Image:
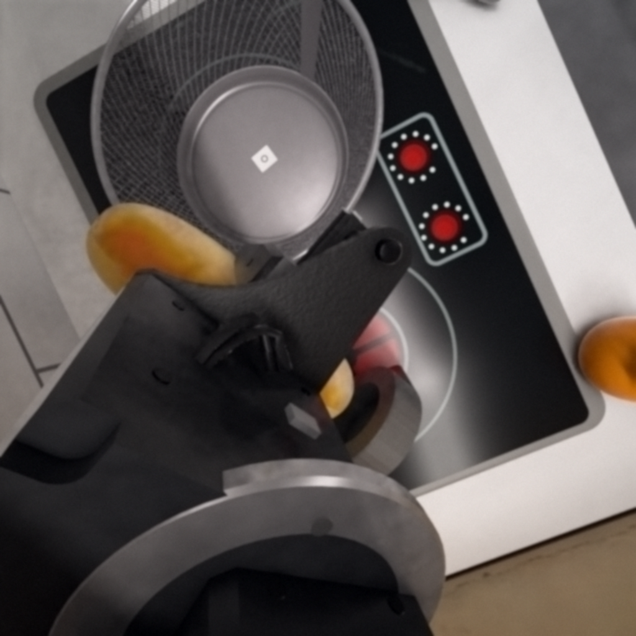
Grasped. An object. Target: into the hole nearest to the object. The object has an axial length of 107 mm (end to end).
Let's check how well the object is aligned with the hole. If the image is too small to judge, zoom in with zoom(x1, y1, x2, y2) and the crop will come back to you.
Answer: zoom(130, 230, 430, 530)
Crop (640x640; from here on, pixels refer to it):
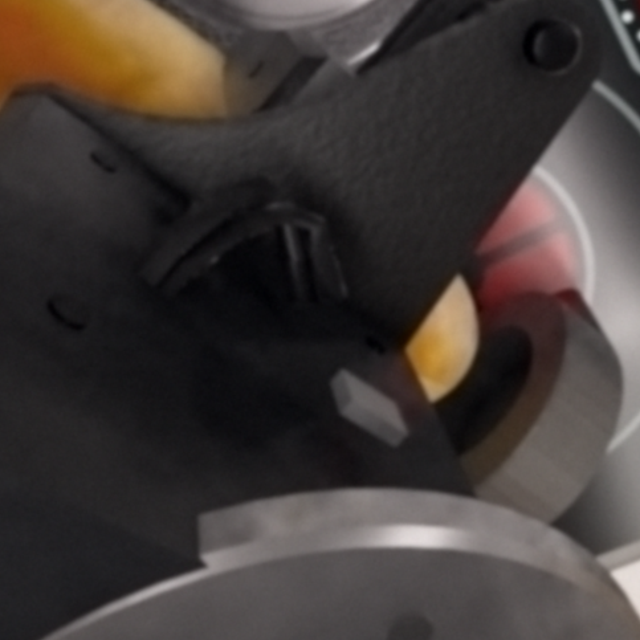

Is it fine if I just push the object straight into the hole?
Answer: Yes. It's lined up and straight, so guide it straight in.
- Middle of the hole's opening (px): (475, 390)
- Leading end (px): (454, 370)
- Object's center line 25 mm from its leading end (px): (352, 293)
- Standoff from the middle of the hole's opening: 6.1 mm
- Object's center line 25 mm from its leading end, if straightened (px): (352, 293)
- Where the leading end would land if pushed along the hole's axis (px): (477, 388)
